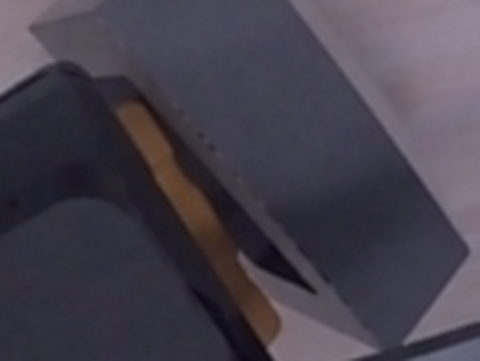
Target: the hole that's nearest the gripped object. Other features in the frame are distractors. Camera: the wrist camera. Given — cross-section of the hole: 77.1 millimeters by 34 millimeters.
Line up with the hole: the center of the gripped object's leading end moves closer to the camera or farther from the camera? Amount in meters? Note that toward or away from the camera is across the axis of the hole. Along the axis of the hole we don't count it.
Can't tell exactly from this view: somewhere between 0.0090 m closer and 0.0050 m farther. A closer look or another angle would help.
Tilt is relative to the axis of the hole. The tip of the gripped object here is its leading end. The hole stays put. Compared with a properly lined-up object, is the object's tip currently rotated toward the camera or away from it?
The tip is rotated 16° away from the camera.
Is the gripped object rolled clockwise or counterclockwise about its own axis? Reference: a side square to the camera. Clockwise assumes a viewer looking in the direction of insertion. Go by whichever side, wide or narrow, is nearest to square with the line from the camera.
clockwise
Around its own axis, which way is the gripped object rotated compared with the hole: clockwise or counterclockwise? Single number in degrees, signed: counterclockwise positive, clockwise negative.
0
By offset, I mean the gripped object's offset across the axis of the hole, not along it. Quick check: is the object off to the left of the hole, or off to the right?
It's off to the right.
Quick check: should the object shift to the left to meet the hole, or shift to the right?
It should shift to the left.
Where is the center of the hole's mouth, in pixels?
(201, 187)
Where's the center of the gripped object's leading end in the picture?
(187, 218)
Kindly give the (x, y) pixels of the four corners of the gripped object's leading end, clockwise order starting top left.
(84, 110), (143, 95), (289, 324), (221, 313)
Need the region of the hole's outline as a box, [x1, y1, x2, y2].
[81, 75, 322, 298]
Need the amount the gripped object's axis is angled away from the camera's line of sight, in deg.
64
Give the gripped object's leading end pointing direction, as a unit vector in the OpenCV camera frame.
[0.68, -0.55, 0.48]
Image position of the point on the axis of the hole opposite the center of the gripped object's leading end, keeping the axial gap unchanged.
(178, 212)
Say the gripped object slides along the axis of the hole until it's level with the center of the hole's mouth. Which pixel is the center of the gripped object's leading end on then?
(210, 192)
